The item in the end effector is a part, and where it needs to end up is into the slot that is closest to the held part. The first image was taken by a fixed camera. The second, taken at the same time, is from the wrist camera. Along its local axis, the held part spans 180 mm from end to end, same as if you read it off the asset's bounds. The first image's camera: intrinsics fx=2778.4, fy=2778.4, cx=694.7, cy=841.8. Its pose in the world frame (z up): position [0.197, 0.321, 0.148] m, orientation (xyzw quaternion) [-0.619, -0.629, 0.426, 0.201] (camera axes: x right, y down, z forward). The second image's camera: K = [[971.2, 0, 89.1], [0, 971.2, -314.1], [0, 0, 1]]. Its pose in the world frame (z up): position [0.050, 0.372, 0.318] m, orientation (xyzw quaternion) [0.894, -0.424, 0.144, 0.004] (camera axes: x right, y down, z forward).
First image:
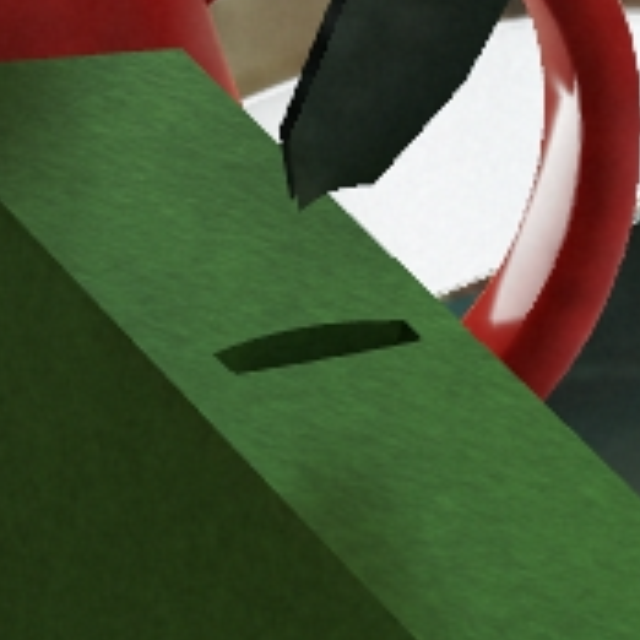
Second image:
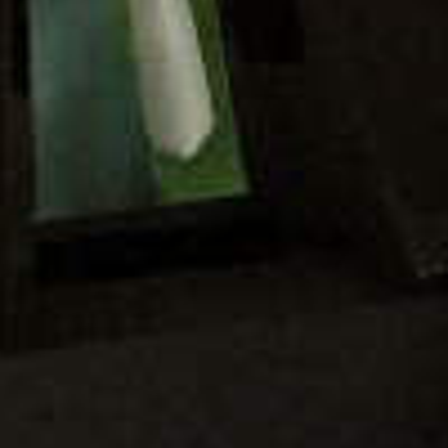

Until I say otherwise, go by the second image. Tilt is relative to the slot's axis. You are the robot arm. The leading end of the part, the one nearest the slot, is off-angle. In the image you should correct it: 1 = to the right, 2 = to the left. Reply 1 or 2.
1
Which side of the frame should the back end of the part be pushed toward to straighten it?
Left
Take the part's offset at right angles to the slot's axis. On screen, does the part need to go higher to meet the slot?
Yes
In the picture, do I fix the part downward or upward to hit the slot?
Fix it upward in the picture.
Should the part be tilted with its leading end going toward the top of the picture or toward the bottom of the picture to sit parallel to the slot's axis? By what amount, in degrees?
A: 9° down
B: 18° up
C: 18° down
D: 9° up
B
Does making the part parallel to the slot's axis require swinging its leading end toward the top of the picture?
yes
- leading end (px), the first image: [329, 189]
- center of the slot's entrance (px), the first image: [317, 342]
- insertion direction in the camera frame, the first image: [-0.38, 0.69, 0.61]
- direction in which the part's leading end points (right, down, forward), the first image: [-0.41, 0.43, 0.81]
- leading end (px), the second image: [186, 154]
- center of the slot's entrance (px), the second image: [197, 123]
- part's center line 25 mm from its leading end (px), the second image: [177, 106]
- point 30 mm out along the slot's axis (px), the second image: [173, 107]
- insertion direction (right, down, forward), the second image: [0.27, 0.49, 0.83]
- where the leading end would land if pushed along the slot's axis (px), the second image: [191, 157]
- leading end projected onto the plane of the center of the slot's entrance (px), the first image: [300, 271]
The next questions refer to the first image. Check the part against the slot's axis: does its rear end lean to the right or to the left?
right
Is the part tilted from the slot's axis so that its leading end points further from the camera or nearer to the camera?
further
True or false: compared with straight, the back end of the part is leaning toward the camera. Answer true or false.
true
